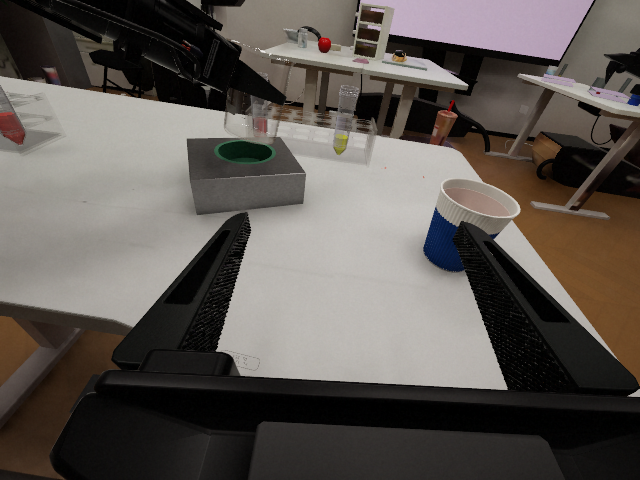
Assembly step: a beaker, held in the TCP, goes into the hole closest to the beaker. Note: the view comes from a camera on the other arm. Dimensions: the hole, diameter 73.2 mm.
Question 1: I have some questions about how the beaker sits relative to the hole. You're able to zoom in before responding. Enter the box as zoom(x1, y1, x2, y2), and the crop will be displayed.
zoom(200, 10, 370, 180)
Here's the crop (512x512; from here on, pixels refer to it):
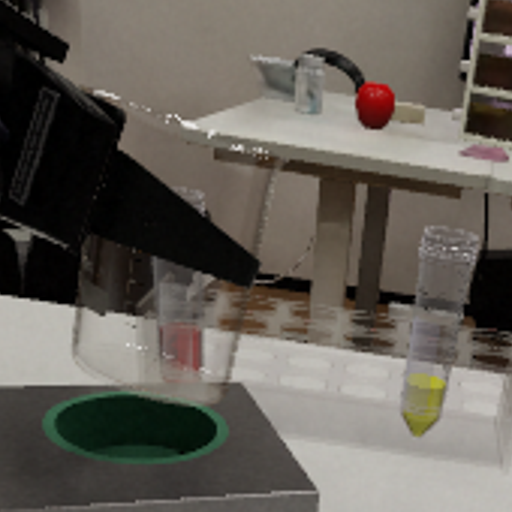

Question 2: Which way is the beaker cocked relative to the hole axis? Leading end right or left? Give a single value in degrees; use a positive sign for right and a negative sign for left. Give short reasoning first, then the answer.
Leading end at (150, 378)
50 mm back along its center line: (170, 261)
If it were straight, that would be at (145, 258)
The difference has a component of 25.3 px right
At about 2.44 px/mm, that's 25.3 / 2.44 = 10.4 mm
Its top leans asin(10.4 / 50) = 12° that way, so its leading end points left
Final answer: -12

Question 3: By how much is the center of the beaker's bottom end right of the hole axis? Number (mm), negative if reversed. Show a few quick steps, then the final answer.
Leading end at (150, 378), hole at (137, 424)
Gap along the axis ≈ 20.5 mm
Pushed straight in, it lands at (152, 422)
Its miss has a component of 15.2 px right
Scale that way ≈ 2.2 px/mm
Offset = 15.2 / 2.2 = 6.9 mm
Final answer: 6.9

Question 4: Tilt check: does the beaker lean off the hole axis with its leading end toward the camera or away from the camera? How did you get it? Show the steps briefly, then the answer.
If it were straight, the beaker would be seen about 70° from end-on
It's seen about 74° from end-on
Its top leans 74 - 70 = 4° away from the camera, so its leading end points toward the camera
Final answer: toward

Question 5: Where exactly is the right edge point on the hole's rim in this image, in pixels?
(216, 427)

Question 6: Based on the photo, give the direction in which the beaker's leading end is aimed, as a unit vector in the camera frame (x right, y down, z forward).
[-0.30, 0.80, 0.52]
